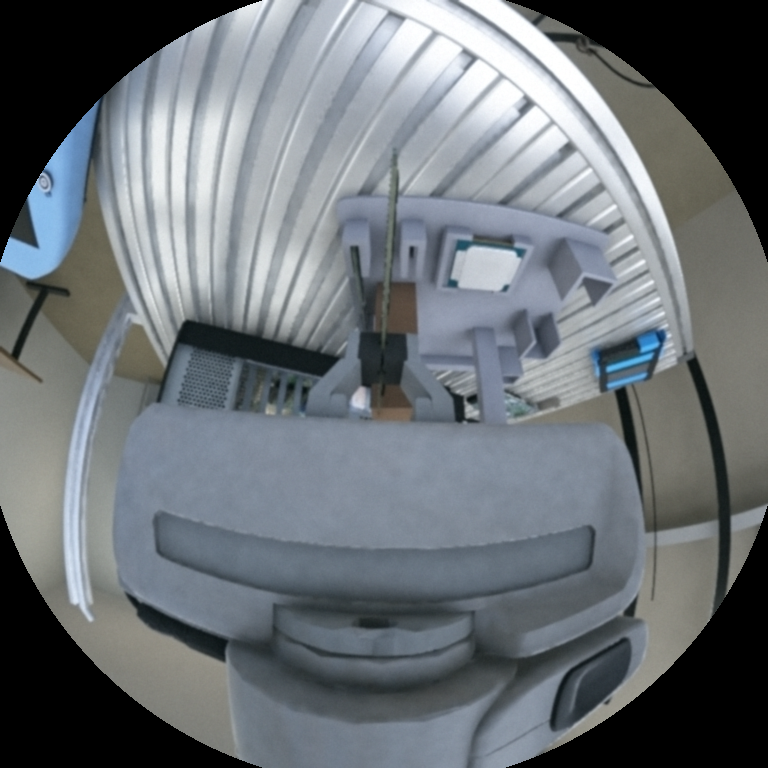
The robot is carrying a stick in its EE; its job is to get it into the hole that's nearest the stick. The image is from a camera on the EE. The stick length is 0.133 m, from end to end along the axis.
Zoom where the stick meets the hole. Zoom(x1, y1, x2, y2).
zoom(260, 210, 510, 460)
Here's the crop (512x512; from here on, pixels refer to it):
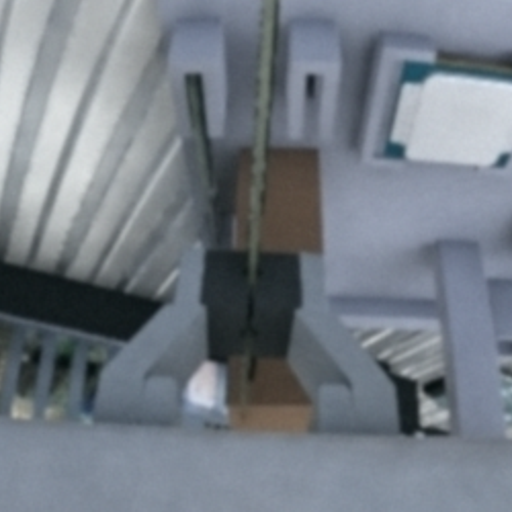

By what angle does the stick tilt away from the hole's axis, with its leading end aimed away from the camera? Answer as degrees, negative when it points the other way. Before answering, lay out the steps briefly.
Leading end at (244, 373)
50 mm back along its center line: (251, 265)
If it were straight, that would be at (237, 294)
The difference has a component of 29.4 px away from the camera
At about 3.79 px/mm, that's 29.4 / 3.79 = 7.8 mm
Its back end leans asin(7.8 / 50) = 9° that way, so its leading end points towards the camera
Final answer: -9

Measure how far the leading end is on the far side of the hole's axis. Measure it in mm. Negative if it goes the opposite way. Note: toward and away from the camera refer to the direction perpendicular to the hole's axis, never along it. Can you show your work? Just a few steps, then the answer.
Leading end at (244, 373), hole at (252, 335)
Gap along the axis ≈ 9.8 mm
Pushed straight in, it lands at (245, 384)
Its miss has a component of 48.0 px towards the camera
Scale that way ≈ 2.84 px/mm
Offset = 48.0 / 2.84 = 16.9 mm
Final answer: -16.9

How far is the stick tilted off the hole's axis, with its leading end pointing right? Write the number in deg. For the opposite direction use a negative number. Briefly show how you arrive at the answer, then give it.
Leading end at (244, 373)
50 mm back along its center line: (251, 265)
If it were straight, that would be at (237, 294)
The difference has a component of 15.3 px right
At about 4.4 px/mm, that's 15.3 / 4.4 = 3.5 mm
Its back end leans asin(3.5 / 50) = 4° that way, so its leading end points left
Final answer: -4

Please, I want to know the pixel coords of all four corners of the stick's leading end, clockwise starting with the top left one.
(244, 331), (248, 331), (245, 418), (240, 418)

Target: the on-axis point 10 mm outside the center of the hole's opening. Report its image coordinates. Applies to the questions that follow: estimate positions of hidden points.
(251, 322)

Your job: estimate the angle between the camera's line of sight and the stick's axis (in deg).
30°

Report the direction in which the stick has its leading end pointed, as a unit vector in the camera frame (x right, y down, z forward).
[-0.04, 0.52, 0.85]

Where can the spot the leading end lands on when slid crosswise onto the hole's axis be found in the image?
(251, 322)

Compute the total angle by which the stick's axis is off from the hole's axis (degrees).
10°
